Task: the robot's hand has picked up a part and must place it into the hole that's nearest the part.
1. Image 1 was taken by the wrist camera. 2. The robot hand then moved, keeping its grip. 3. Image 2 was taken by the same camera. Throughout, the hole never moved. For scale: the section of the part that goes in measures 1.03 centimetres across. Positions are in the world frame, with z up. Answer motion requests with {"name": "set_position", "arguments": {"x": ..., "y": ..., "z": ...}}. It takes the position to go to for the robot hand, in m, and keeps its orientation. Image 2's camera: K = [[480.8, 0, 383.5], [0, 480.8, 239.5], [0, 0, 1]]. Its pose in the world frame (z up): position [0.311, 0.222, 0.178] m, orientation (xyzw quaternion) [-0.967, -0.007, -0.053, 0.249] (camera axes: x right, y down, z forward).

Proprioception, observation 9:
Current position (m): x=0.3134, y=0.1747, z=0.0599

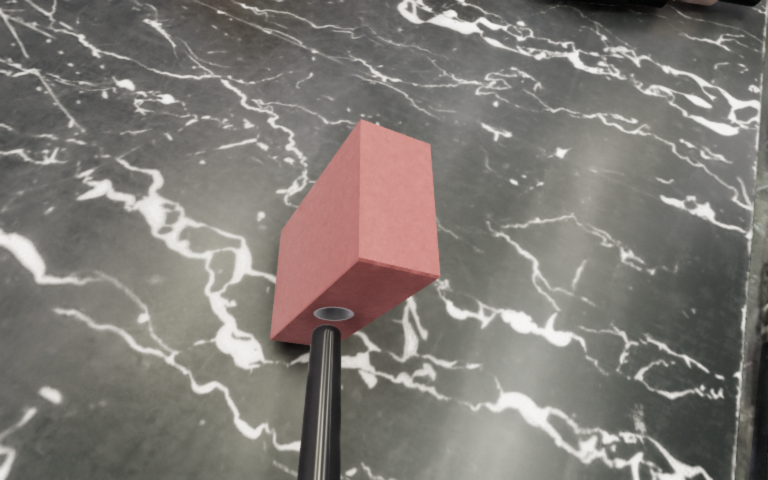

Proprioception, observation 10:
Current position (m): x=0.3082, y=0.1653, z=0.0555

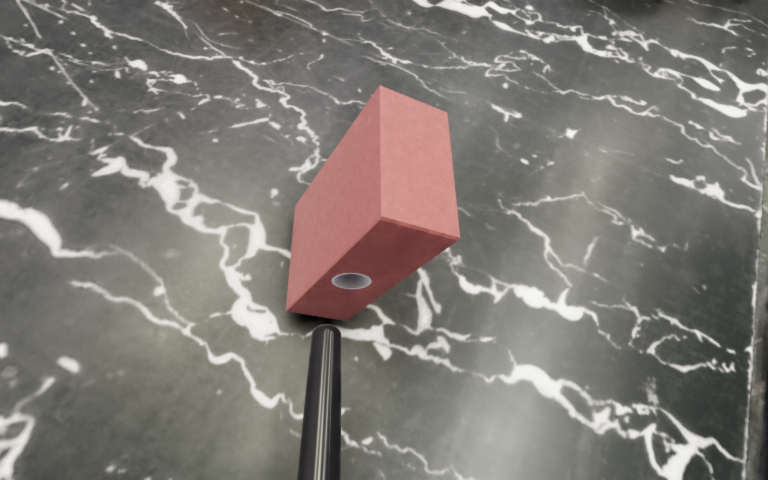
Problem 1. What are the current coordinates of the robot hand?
x=0.3082, y=0.1653, z=0.0555
